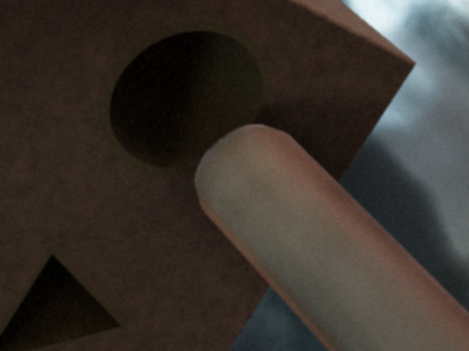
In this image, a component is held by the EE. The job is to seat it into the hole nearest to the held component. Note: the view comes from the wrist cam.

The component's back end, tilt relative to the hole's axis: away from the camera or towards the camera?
away
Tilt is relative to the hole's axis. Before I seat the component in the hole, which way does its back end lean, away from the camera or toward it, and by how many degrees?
Away from the camera, by 13.8 degrees.
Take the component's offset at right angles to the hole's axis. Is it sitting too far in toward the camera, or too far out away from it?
Too far out away from it
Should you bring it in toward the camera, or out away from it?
In toward the camera
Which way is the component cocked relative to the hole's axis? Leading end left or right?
left
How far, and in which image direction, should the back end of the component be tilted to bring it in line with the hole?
3.0° to the left
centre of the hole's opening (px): (189, 101)
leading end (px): (230, 154)
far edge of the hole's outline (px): (229, 148)
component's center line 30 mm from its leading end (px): (357, 288)
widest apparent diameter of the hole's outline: 160 px
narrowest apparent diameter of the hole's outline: 129 px
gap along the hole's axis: 4.9 mm
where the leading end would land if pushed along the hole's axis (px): (216, 138)
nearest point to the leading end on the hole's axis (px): (203, 117)
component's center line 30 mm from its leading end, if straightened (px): (326, 271)
